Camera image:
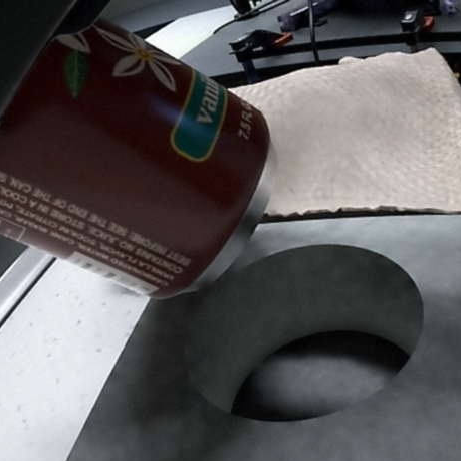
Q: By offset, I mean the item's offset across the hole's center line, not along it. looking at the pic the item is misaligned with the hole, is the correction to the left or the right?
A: to the right
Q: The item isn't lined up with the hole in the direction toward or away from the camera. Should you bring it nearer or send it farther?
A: Nearer
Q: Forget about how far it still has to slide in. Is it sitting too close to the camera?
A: No
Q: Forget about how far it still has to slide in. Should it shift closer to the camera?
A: Yes
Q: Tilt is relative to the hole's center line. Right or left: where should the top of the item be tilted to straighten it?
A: right
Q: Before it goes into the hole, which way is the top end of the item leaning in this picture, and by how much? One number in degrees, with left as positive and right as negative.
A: 36°
